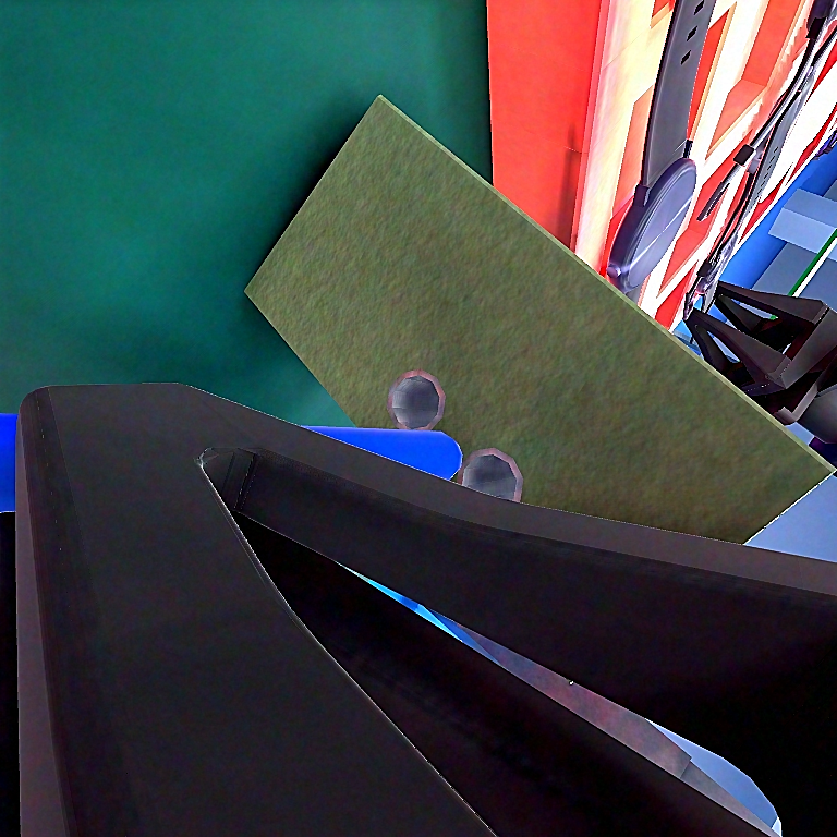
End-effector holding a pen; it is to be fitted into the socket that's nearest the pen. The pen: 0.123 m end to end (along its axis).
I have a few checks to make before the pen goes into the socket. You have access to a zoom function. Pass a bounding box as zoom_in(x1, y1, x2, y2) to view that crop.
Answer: zoom_in(390, 370, 580, 560)
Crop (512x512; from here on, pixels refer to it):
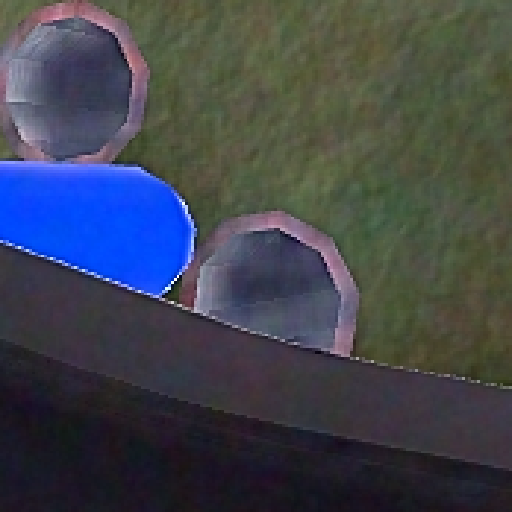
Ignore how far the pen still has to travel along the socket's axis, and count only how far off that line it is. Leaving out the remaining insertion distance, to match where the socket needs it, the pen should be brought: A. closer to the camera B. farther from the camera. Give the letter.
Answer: A
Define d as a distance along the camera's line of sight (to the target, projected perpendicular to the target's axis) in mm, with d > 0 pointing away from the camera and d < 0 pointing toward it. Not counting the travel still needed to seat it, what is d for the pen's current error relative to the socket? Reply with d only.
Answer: 2
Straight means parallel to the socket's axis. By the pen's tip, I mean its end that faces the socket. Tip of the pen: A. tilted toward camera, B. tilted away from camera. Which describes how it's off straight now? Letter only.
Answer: A
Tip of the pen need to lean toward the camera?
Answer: No
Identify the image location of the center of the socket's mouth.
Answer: (265, 305)
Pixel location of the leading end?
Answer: (156, 236)
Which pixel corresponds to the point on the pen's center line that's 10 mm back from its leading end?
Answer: (32, 238)
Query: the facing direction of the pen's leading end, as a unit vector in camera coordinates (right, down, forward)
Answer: [0.67, 0.04, 0.74]
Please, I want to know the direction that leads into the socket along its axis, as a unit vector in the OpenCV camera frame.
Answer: [0.46, 0.04, 0.89]
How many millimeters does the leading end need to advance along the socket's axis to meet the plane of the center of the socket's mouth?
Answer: 9 mm
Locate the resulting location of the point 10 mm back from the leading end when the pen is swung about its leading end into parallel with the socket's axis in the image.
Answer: (74, 242)
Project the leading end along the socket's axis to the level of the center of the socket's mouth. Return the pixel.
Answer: (217, 232)
